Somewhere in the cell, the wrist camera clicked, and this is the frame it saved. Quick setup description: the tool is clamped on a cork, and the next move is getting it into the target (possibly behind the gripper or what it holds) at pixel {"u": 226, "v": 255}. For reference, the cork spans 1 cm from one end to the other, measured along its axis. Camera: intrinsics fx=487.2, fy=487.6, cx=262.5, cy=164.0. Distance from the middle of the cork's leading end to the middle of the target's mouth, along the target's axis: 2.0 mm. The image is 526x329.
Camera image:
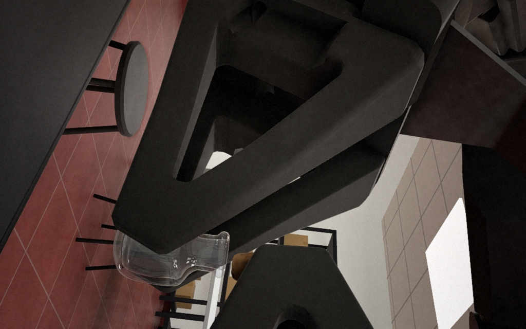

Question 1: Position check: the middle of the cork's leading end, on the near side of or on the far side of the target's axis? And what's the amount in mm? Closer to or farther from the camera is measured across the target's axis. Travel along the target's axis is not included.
Unclear from this view: probably between 26 mm to the near side and 2 mm to the near side. I'd look again from closer, or from another side.
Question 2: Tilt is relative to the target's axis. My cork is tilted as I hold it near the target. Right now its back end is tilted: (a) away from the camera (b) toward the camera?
b
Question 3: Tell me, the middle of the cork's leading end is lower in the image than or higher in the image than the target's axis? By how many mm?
Lower, 2 mm
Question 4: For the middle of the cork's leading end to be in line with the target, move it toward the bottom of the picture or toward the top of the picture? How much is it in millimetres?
Up, 2 mm
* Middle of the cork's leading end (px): (232, 266)
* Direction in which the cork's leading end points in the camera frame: [-0.97, -0.06, 0.22]
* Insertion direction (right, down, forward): [-0.99, -0.12, -0.01]
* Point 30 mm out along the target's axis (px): (356, 270)
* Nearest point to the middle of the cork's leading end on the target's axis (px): (234, 256)
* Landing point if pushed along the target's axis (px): (223, 265)
